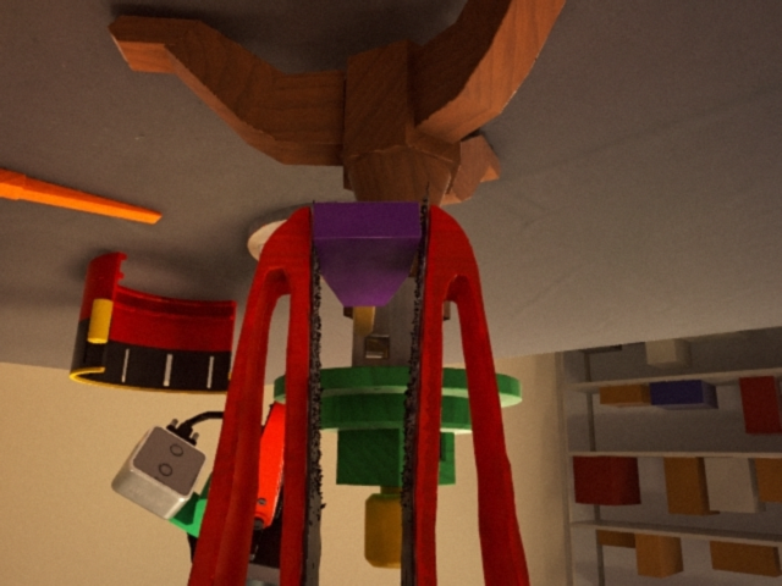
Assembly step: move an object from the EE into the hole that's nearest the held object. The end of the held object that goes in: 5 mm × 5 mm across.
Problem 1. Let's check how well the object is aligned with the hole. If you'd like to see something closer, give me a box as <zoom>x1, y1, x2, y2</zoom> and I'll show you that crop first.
<zoom>310, 250, 440, 380</zoom>
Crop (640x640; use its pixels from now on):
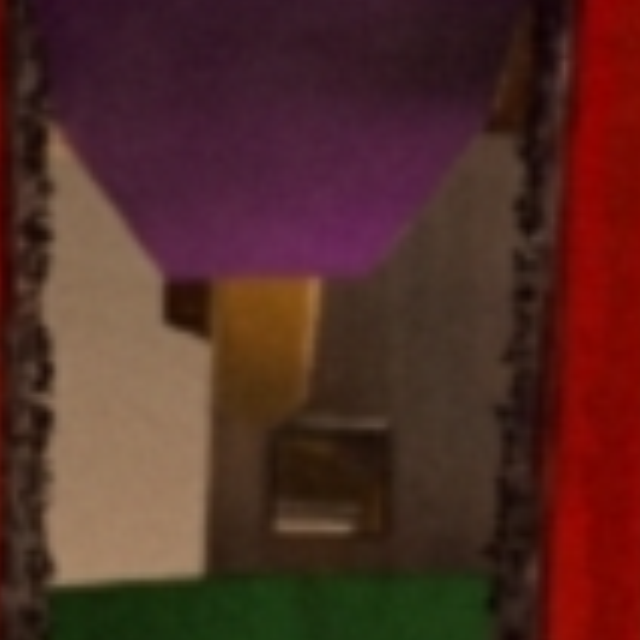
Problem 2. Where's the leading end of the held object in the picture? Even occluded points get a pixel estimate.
(258, 385)
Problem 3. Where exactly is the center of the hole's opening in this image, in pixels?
(328, 478)
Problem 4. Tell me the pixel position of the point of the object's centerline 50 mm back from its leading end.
(269, 96)
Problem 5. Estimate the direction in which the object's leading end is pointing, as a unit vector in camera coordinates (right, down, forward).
[-0.05, 0.28, 0.96]
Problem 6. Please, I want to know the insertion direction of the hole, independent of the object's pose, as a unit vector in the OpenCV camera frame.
[-0.07, 0.27, 0.96]
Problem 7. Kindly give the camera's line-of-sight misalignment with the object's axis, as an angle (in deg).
13 degrees
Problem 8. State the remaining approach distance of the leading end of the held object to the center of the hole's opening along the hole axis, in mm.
Hard to tell when looking along the axis: about 0 to 10 mm. A look from the side would settle it.
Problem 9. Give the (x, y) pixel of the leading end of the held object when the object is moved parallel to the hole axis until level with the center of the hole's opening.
(258, 387)
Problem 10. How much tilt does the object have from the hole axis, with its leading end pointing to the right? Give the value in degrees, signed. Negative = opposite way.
1
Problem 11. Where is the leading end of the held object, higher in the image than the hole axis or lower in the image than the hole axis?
higher
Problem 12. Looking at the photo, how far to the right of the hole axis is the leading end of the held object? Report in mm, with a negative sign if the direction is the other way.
-3.8
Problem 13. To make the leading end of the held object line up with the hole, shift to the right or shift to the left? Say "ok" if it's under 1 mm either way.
right
